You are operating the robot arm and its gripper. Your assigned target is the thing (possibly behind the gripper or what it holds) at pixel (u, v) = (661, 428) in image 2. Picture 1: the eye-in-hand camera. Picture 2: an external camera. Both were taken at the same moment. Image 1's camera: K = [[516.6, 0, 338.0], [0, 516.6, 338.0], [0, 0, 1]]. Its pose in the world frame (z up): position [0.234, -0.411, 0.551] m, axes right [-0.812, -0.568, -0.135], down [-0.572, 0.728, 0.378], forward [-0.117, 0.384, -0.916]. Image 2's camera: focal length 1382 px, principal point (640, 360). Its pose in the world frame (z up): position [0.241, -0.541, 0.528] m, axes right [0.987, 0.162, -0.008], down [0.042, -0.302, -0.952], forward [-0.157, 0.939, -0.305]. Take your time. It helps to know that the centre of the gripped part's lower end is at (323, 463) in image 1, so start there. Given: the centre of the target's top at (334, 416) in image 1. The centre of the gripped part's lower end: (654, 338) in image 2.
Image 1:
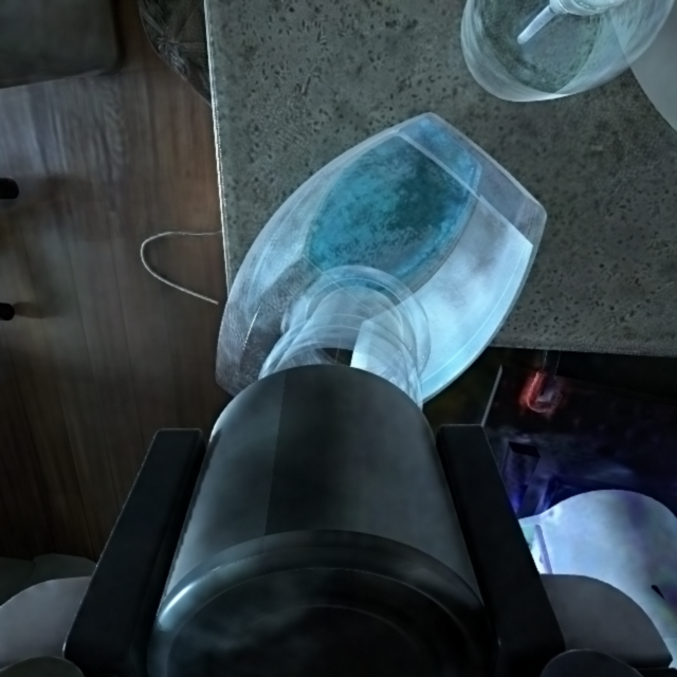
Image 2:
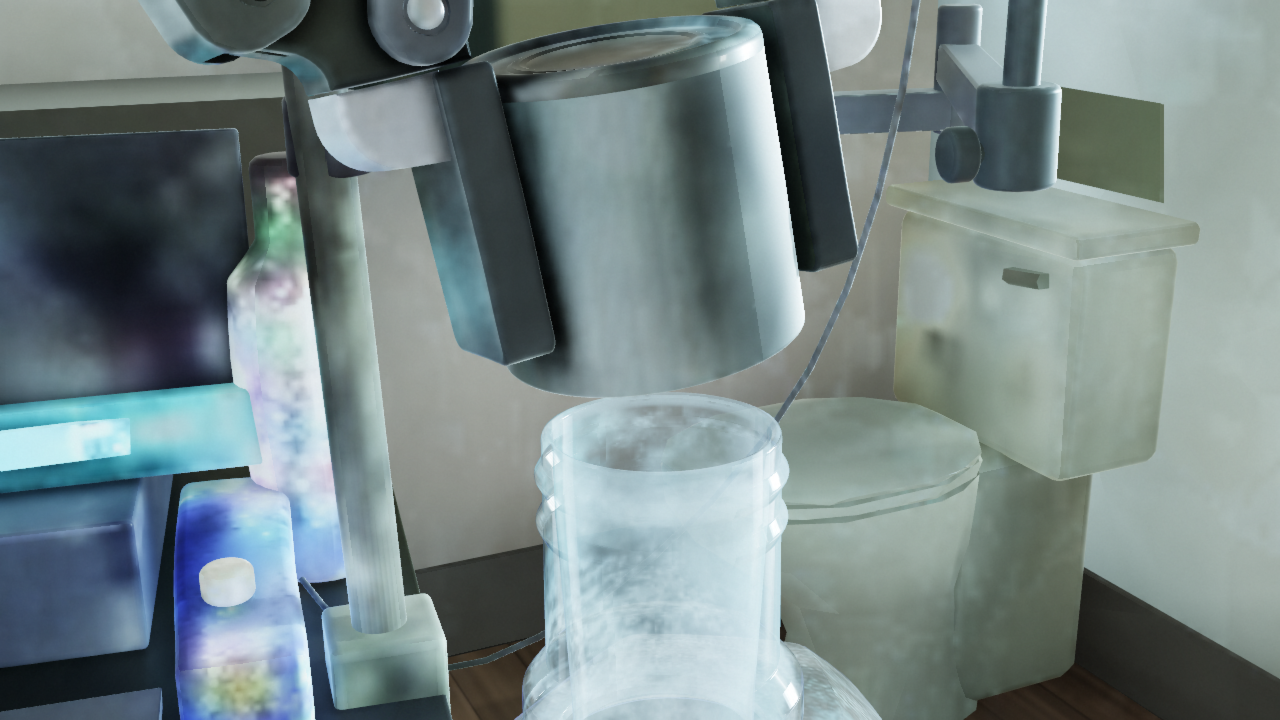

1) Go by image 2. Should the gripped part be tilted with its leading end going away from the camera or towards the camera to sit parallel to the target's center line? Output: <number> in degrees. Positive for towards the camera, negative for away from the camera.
4

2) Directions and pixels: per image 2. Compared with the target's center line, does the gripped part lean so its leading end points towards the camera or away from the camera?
away

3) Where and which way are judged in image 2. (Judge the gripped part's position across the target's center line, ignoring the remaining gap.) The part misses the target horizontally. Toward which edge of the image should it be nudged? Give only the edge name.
right

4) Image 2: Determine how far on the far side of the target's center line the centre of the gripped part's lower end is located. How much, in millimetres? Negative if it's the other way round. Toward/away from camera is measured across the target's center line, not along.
2.5

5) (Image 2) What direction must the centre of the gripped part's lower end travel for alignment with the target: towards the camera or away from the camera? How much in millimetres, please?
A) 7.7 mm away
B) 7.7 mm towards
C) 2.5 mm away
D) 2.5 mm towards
D

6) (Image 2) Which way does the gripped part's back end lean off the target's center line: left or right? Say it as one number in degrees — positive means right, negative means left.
-8
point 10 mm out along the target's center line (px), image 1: (326, 443)
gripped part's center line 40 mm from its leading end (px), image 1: (321, 668)
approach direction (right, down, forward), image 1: [0.13, -0.38, 0.92]
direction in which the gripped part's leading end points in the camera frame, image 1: [-0.02, -0.38, 0.92]
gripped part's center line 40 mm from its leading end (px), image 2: (610, 58)
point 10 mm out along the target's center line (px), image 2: (661, 362)
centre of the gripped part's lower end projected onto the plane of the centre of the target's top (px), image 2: (655, 422)
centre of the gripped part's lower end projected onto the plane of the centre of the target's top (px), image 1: (332, 427)
